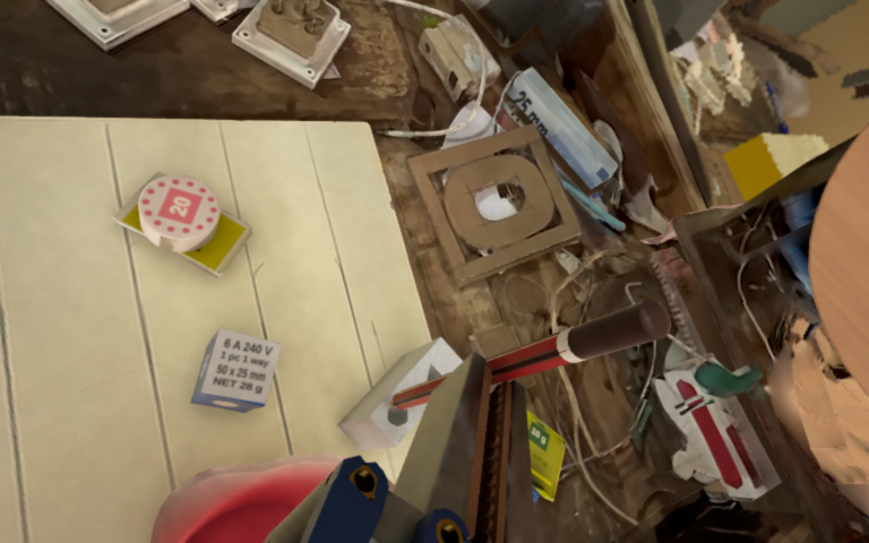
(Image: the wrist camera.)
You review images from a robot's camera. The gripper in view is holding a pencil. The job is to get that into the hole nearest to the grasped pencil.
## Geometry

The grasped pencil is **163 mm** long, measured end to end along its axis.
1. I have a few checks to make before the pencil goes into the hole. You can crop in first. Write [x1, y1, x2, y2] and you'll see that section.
[320, 330, 440, 450]
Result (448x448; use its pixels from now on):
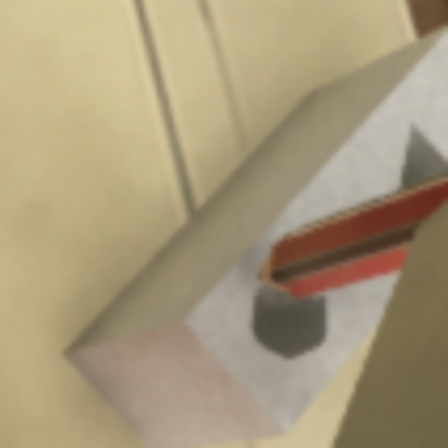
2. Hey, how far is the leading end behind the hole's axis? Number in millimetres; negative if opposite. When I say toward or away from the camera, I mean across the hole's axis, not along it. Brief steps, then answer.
Leading end at (259, 276), hole at (290, 314)
Gap along the axis ≈ 0.9 mm
Pushed straight in, it lands at (256, 277)
Its miss has a component of 24.4 px toward the viewer
Scale that way ≈ 7.39 px/mm
Offset = 24.4 / 7.39 = 3.3 mm
Answer: -3.3
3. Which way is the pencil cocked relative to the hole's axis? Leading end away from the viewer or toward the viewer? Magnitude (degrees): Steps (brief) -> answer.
Leading end at (259, 276)
30 mm back along its center line: (343, 249)
If it were straight, that would be at (361, 246)
The difference has a component of 18.1 px toward the viewer
At about 8.09 px/mm, that's 18.1 / 8.09 = 2.2 mm
Its back end leans asin(2.2 / 30) = 4° that way, so its leading end points away from the viewer
Answer: 4 degrees away
